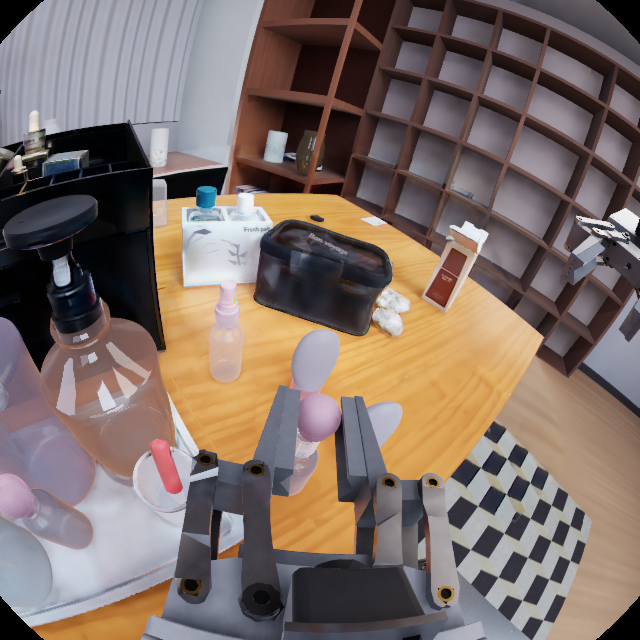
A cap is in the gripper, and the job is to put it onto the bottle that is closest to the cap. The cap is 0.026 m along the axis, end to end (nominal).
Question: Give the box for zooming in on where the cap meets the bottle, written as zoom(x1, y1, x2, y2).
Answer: zoom(250, 370, 350, 470)
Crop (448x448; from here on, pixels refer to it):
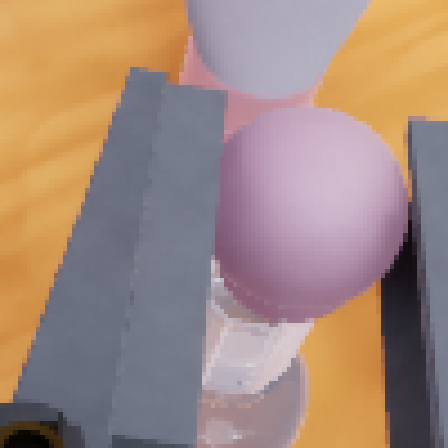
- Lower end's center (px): (288, 257)
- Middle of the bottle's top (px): (257, 273)
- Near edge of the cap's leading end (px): (262, 317)
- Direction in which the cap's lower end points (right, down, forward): [-0.17, 0.75, 0.64]
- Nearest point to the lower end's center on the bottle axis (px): (262, 260)
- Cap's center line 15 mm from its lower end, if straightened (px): (315, 198)
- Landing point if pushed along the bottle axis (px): (282, 270)
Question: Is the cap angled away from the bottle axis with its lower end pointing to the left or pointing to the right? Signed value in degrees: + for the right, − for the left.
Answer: +3.1
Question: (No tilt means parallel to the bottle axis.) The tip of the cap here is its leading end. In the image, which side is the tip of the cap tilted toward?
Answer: Right
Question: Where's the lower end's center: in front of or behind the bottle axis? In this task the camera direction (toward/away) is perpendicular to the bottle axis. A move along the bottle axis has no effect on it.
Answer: Behind
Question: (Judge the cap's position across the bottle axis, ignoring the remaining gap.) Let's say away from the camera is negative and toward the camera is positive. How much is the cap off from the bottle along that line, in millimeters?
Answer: -1.9 mm
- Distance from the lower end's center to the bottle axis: 3.5 mm
